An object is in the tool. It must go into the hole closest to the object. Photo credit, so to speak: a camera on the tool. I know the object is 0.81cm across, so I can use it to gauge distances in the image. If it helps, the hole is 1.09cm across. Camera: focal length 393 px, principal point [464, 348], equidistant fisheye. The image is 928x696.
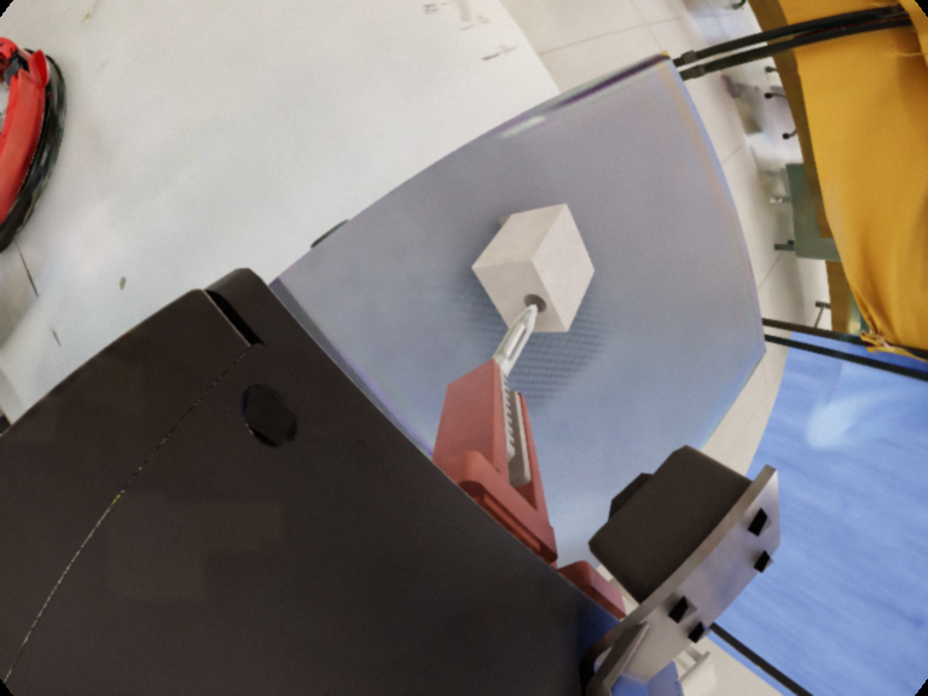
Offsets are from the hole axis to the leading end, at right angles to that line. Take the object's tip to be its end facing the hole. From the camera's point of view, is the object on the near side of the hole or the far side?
The near side.

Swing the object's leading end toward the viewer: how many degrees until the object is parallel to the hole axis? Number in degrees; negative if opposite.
+6

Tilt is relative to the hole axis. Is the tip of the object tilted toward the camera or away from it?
away
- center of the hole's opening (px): [535, 303]
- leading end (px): [535, 305]
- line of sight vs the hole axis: 50 degrees
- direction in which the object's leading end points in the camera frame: [0.46, -0.67, 0.58]
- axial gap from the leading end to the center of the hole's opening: 6 mm
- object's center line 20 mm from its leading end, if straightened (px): [516, 339]
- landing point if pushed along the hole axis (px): [539, 296]
